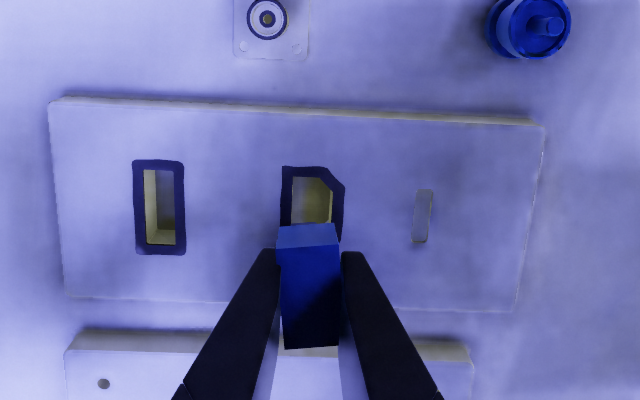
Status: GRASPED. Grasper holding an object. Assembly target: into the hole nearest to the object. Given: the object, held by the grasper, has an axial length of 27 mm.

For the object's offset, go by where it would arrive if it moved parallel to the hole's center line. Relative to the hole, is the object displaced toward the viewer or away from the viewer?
Away from the viewer
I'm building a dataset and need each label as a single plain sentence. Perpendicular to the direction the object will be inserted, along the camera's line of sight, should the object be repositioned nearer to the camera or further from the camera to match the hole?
It should be repositioned nearer to the camera.
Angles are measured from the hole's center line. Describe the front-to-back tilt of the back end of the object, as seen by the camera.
Leaning toward the camera
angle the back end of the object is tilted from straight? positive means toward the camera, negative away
+5°
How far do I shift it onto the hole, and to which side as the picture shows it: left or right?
0.7 mm to the right
